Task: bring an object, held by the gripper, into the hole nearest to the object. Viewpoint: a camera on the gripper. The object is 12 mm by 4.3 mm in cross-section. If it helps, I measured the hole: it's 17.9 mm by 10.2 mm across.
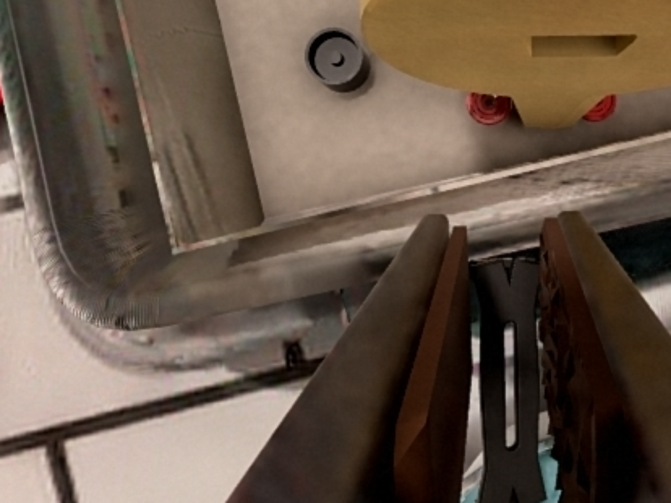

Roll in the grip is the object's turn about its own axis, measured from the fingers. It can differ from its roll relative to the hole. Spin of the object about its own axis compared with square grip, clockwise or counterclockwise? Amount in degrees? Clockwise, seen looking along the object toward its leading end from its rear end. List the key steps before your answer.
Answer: Across its leading end, its midline runs from (468, 258) to (538, 256)
Square in the fingers, that would run from (466, 258) to (541, 256)
So it's rolled about 21° clockwise
So: 21° clockwise
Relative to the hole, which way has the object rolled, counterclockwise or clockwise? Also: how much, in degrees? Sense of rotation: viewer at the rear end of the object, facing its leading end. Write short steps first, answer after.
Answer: Across its leading end, its midline runs from (468, 258) to (538, 256)
Matched to the hole, that would run from (466, 258) to (541, 256)
So it's rolled about 22° clockwise
So: 22° clockwise
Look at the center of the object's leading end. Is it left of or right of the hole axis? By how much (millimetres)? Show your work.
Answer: Leading end at (504, 257), hole at (577, 46)
Gap along the axis ≈ 34.6 mm
Pushed straight in, it lands at (500, 42)
Its miss has a component of 77.2 px left
Scale that way ≈ 6.11 px/mm
Offset = 77.2 / 6.11 = 12.6 mm
So: 12.6 mm left
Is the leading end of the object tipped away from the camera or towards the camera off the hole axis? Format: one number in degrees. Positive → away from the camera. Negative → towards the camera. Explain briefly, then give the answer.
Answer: If it were straight, the object would be seen about 92° from end-on
It's seen about 93° from end-on
Its rear end leans 93 - 92 = 1° away from the camera, so its leading end points towards the camera
So: -1
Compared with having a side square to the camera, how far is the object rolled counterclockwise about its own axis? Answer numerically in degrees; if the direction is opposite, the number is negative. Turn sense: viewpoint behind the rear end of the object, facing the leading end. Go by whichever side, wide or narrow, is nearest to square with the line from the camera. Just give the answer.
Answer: -21
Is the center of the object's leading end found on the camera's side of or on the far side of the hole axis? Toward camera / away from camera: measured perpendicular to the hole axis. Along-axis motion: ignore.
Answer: Camera's side
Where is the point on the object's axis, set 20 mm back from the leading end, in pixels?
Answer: (506, 382)
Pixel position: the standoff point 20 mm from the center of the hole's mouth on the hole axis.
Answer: (580, 166)
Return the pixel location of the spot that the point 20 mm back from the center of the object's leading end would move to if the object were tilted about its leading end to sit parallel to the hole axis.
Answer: (506, 383)
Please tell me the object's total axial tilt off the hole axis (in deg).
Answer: 1
